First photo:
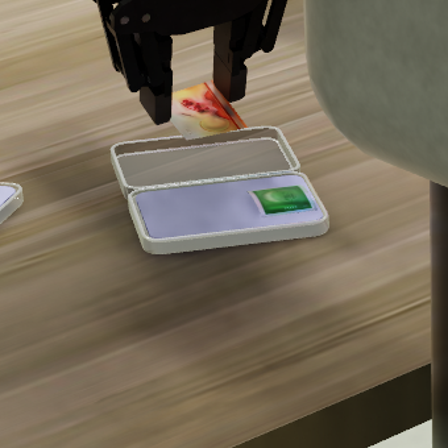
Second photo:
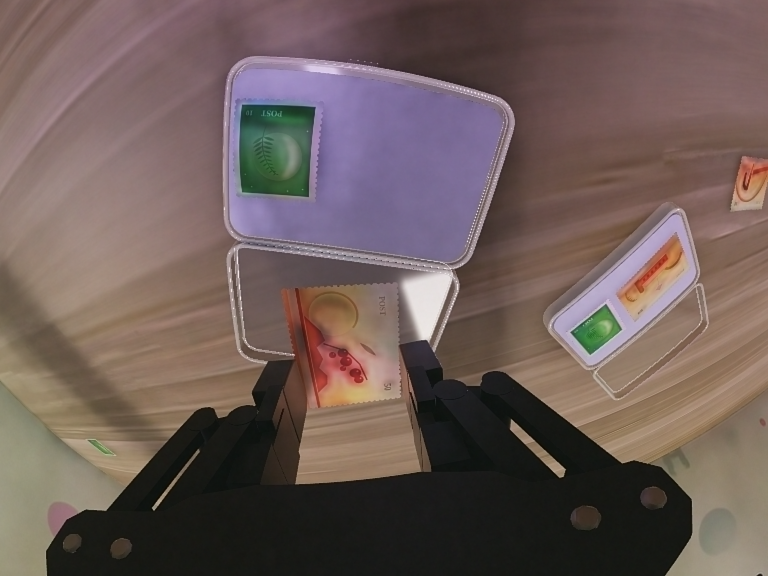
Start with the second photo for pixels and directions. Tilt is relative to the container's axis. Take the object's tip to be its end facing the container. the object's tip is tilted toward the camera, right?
no
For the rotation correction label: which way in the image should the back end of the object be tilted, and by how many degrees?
Left, 2°
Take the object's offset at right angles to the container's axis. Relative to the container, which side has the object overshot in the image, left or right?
Right
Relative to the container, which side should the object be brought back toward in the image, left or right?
Left
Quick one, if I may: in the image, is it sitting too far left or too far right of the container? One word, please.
right
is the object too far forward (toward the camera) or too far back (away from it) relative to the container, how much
too far back, 13.7 mm
